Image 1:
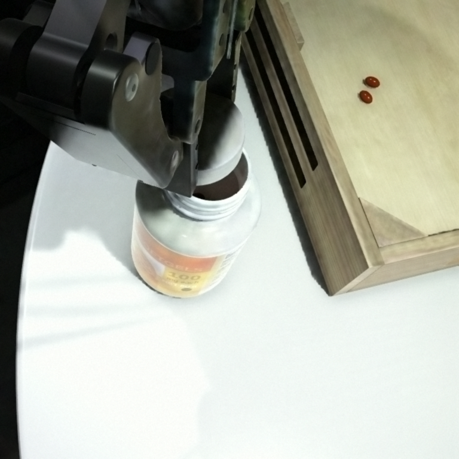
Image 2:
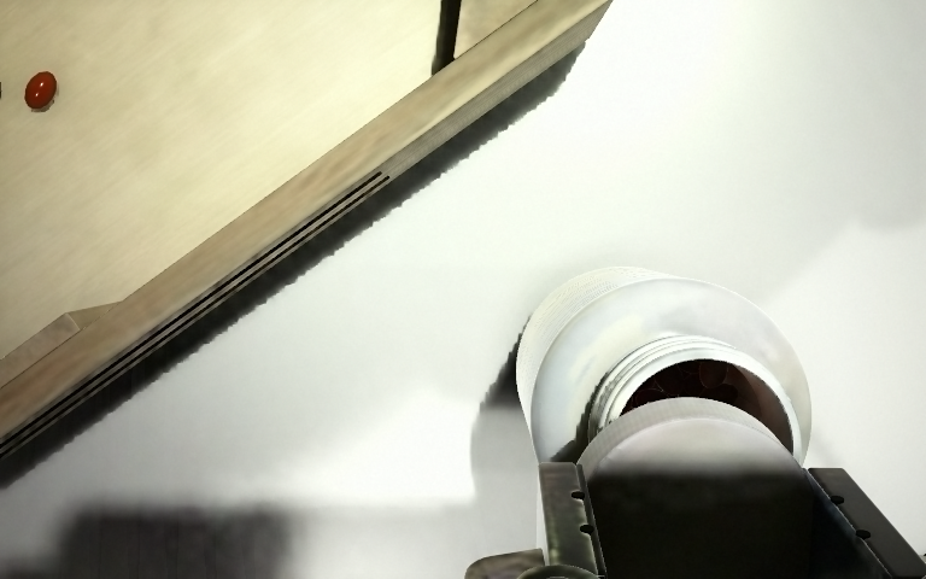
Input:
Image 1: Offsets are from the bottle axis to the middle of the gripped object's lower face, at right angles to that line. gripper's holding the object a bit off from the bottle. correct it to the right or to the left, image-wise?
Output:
to the right

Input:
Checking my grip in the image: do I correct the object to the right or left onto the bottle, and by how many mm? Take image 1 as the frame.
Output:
Right, 9.3 mm

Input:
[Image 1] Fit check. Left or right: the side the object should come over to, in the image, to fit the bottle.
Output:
Right

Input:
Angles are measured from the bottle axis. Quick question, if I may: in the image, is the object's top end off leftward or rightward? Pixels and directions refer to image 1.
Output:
It is off 5° leftward.

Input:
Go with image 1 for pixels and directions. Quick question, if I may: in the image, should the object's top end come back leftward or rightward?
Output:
It should come back 5° rightward.

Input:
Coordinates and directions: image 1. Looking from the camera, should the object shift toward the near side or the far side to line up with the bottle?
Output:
Near side

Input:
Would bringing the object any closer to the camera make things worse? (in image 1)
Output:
No
